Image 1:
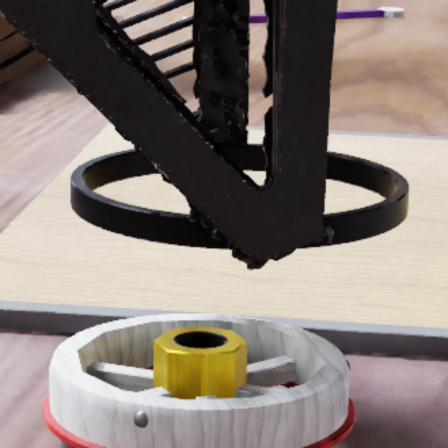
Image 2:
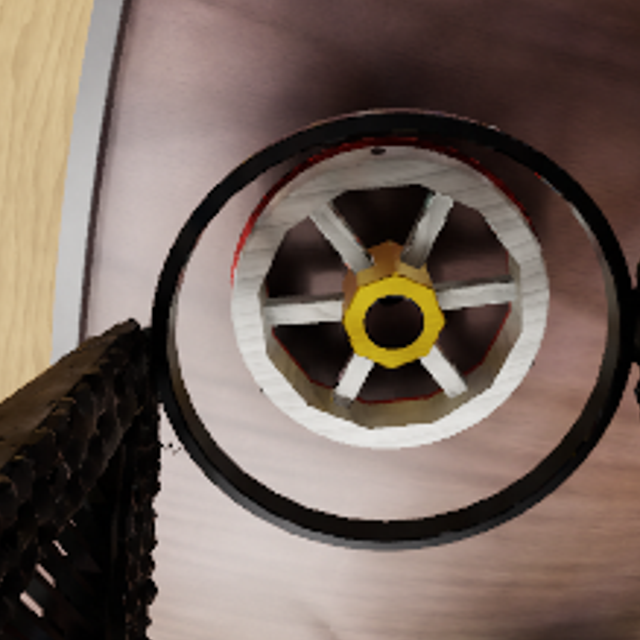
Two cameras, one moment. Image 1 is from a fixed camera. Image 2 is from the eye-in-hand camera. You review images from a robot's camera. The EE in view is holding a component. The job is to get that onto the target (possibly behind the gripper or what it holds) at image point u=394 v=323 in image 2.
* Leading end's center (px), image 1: x=239, y=205
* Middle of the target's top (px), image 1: x=199, y=339
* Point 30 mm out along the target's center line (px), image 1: x=202, y=206
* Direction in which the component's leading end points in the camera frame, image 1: [-0.03, 0.93, 0.36]
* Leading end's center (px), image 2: x=395, y=347
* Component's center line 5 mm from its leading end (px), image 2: x=397, y=362
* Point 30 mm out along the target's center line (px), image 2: x=406, y=395
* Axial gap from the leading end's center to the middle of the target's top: 29.7 mm
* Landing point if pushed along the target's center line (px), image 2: x=385, y=284
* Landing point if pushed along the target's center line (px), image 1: x=236, y=337
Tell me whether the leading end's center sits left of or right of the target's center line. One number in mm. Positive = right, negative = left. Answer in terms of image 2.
-0.5
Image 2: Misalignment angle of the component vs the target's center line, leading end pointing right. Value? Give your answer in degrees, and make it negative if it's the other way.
0
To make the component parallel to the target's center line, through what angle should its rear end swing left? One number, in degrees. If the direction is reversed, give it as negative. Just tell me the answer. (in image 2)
0
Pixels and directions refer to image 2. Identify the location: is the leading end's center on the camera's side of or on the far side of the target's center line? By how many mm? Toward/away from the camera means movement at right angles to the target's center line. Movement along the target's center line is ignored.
Camera's side, 8.4 mm
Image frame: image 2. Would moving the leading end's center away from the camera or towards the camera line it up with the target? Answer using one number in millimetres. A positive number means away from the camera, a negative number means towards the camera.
+8.4
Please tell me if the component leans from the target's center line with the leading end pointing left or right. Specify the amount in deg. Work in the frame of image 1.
0°
